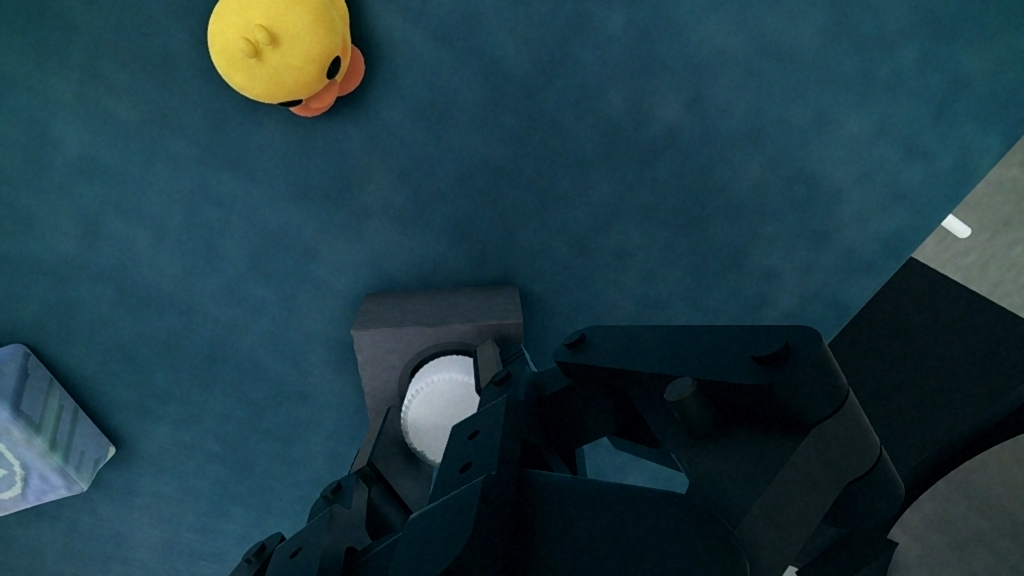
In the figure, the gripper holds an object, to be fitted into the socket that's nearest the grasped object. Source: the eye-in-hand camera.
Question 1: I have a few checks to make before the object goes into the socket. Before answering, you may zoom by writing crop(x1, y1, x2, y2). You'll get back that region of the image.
crop(350, 280, 540, 470)
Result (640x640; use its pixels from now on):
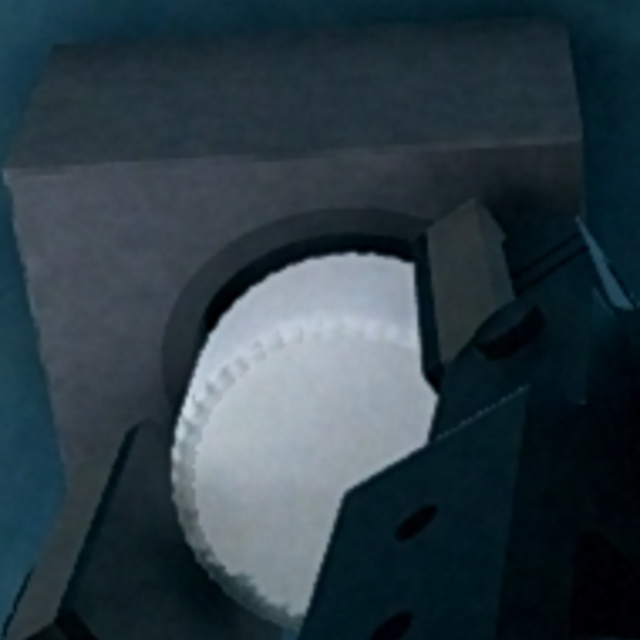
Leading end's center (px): (353, 407)
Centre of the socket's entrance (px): (354, 368)
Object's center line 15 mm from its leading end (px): (347, 471)
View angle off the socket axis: 38 deg
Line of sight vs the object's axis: 21 deg
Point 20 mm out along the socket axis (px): (345, 514)
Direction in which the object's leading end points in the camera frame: [-0.07, -0.15, 0.99]
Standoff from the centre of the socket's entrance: 5.4 mm
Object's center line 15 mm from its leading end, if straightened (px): (347, 521)
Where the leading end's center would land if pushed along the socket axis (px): (355, 371)
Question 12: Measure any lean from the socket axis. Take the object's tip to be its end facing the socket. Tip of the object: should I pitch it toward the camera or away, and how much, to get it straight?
Toward, 18°
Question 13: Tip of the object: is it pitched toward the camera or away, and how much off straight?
Away, 18°
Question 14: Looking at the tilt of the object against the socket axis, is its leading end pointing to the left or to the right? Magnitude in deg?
Right, 1 deg
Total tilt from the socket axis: 19 deg
